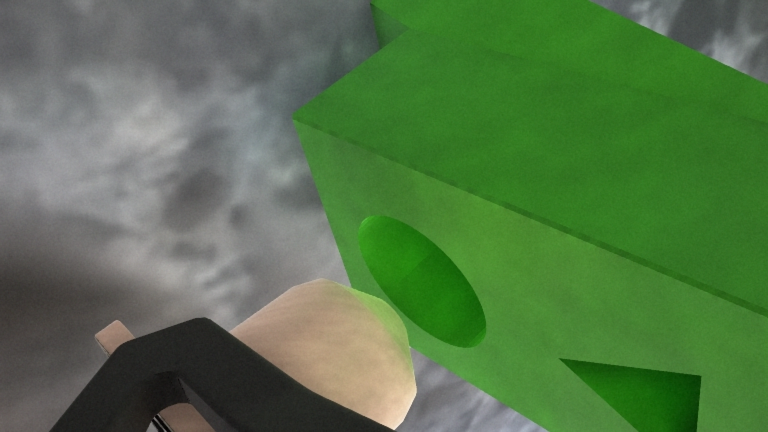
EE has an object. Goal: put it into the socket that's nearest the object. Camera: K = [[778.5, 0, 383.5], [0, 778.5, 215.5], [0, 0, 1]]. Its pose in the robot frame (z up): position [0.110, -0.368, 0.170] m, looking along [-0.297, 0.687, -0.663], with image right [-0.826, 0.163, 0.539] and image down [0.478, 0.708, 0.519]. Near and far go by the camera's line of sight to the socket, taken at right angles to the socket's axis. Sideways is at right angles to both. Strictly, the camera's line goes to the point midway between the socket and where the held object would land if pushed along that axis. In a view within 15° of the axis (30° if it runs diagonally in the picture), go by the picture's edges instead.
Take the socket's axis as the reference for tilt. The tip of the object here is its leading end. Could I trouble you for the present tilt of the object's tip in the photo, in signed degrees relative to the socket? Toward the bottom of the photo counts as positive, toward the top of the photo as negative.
+4°
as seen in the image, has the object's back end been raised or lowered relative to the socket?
it's been raised.
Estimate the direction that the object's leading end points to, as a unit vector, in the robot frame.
[-0.99, 0.00, -0.16]
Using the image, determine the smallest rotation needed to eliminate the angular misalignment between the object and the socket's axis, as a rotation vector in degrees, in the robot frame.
[0, -4, 0]
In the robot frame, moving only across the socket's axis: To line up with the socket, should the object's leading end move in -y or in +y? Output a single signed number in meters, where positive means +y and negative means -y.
+0.0027
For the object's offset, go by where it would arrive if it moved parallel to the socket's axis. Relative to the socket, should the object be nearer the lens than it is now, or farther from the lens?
Farther
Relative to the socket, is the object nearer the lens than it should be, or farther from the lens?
Nearer
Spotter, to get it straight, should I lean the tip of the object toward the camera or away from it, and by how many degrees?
Away from the camera, 3°
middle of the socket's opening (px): (419, 283)
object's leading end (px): (389, 317)
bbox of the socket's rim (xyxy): [358, 215, 486, 347]
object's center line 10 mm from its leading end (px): (348, 352)
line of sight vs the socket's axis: 65°
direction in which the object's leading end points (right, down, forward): [0.73, -0.56, 0.40]
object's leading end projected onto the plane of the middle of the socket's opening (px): (428, 280)
